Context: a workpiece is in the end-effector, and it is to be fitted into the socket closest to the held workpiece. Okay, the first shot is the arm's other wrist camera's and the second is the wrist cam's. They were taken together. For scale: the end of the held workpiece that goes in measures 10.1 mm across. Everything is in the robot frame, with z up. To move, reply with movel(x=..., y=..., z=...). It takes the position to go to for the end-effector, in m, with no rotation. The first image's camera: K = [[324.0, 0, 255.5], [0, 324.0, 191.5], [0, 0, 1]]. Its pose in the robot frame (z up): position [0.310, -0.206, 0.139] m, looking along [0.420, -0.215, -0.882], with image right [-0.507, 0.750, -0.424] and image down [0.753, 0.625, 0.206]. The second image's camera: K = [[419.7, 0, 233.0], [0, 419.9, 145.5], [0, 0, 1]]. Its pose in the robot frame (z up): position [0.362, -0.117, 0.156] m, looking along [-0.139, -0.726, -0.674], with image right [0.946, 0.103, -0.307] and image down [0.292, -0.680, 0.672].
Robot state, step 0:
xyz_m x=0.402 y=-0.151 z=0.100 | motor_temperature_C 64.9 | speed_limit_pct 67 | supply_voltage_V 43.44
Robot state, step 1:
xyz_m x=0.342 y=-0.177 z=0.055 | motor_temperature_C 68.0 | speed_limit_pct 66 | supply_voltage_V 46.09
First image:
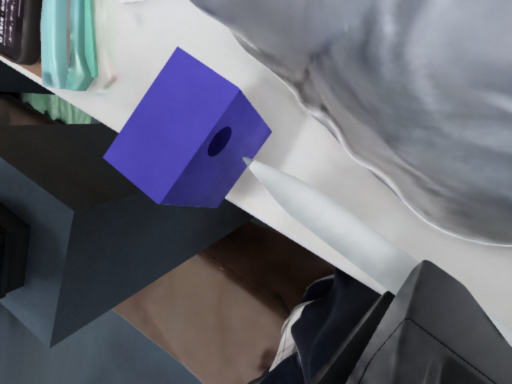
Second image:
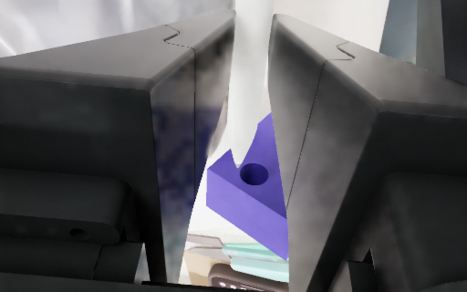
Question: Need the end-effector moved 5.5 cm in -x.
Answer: movel(x=0.287, y=-0.177, z=0.055)

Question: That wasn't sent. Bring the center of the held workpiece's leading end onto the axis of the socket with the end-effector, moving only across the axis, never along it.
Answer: movel(x=0.347, y=-0.177, z=0.044)

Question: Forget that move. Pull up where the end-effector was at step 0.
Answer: x=0.402 y=-0.151 z=0.100
